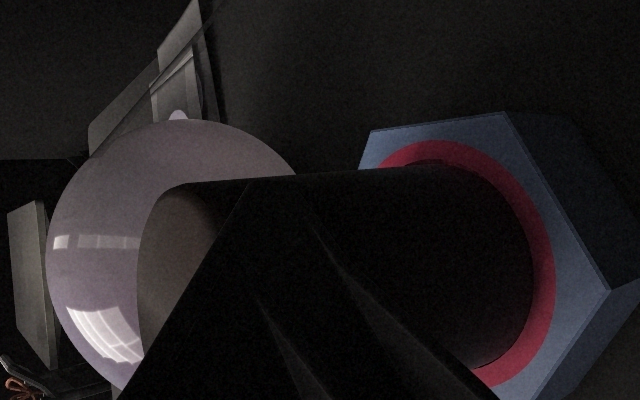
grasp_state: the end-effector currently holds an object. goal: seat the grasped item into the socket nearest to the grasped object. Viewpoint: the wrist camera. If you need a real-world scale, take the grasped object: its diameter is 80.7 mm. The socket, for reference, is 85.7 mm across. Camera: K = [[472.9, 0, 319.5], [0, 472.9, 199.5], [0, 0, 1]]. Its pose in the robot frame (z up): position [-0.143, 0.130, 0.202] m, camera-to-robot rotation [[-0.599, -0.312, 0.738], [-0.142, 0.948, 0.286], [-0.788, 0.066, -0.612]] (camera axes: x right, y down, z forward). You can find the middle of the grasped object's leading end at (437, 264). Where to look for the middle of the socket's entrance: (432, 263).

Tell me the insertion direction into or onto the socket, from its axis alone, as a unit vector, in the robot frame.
[0.00, 0.00, -1.00]
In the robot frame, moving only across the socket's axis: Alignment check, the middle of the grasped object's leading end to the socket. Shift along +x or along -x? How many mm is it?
+x, 4 mm
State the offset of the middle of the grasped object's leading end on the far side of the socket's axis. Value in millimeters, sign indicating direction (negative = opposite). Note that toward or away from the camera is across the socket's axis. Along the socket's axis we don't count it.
-4
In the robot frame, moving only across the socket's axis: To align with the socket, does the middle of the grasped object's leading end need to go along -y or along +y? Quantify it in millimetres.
+y, 1 mm
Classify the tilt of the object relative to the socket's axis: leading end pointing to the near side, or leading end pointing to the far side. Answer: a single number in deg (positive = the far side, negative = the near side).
1
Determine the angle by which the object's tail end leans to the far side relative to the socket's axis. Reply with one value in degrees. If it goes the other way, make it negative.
-1
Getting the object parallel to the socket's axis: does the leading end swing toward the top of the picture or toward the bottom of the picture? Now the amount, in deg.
Up, 1°
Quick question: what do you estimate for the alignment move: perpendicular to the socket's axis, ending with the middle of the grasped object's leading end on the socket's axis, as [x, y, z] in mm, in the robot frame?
[3.6, 1.5, 0.0]
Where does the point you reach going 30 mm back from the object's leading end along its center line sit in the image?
(385, 275)
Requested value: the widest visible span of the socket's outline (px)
216 px
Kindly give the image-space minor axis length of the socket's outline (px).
166 px
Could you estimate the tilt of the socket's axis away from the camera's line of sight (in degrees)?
40°
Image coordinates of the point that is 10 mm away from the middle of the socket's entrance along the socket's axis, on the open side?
(416, 267)
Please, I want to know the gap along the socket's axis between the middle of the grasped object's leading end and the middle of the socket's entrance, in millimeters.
2 mm
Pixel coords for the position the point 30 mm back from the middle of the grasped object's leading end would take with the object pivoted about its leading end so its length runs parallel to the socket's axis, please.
(384, 276)
